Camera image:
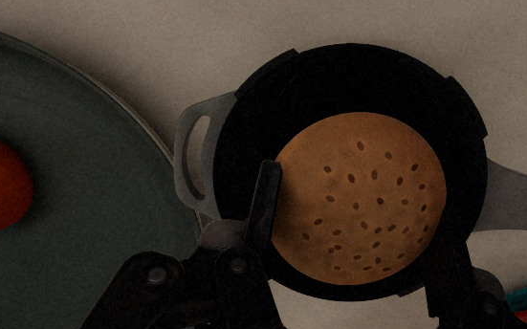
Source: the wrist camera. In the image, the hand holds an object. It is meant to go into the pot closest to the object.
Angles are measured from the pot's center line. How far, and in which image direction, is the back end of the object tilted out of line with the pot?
3.8° to the right
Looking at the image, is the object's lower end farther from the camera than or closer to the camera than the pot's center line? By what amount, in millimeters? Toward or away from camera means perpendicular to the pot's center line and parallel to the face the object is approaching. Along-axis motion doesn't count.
Closer, 0.9 mm
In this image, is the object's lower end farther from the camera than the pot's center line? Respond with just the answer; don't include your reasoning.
No
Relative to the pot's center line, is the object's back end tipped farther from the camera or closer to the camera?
Farther
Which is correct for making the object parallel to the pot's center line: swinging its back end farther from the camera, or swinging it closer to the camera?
Closer
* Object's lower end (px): [354, 198]
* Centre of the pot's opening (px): [351, 186]
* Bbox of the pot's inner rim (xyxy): [216, 47, 482, 297]
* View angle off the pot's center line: 20.5°
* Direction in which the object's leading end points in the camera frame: [-0.10, -0.38, 0.92]
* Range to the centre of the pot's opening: 17.3 cm
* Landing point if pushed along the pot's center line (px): [353, 184]
